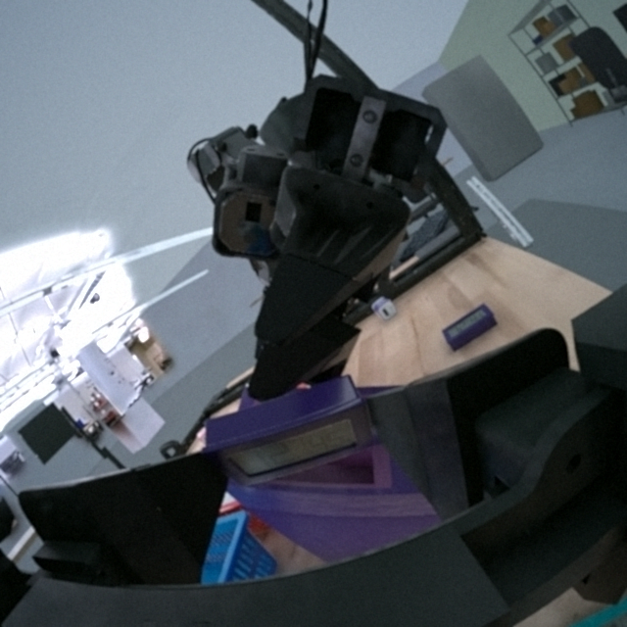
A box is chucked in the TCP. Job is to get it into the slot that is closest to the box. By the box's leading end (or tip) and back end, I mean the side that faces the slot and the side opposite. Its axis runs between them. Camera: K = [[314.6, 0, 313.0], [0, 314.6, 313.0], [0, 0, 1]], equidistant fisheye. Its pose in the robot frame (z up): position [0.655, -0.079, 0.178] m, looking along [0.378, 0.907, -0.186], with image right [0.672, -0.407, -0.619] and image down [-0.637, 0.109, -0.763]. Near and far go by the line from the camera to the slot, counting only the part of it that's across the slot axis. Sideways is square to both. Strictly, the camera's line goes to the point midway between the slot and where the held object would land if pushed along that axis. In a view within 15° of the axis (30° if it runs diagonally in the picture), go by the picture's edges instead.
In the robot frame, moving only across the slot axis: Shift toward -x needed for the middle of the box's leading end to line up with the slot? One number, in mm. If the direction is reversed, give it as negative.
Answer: -2
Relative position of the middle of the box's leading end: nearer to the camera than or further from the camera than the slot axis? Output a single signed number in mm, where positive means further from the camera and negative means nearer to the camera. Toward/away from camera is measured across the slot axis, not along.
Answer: -3
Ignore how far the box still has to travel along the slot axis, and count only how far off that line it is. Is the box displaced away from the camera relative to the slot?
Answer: No
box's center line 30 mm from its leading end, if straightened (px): (285, 415)
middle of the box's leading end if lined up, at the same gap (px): (301, 447)
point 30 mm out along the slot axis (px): (296, 434)
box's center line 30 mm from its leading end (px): (278, 417)
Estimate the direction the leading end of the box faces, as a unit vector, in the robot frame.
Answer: [-0.08, 0.54, -0.84]
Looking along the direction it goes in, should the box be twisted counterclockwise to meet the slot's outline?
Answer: No.
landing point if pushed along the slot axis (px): (310, 471)
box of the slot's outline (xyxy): [245, 445, 375, 483]
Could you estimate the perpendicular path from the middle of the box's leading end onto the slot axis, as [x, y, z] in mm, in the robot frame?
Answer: [2.0, 2.4, 1.3]
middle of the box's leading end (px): (302, 454)
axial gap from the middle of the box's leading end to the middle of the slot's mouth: 19 mm
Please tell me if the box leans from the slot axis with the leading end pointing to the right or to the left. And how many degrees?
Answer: right, 4 degrees
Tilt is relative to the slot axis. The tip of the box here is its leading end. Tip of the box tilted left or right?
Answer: Right
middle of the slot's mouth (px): (309, 465)
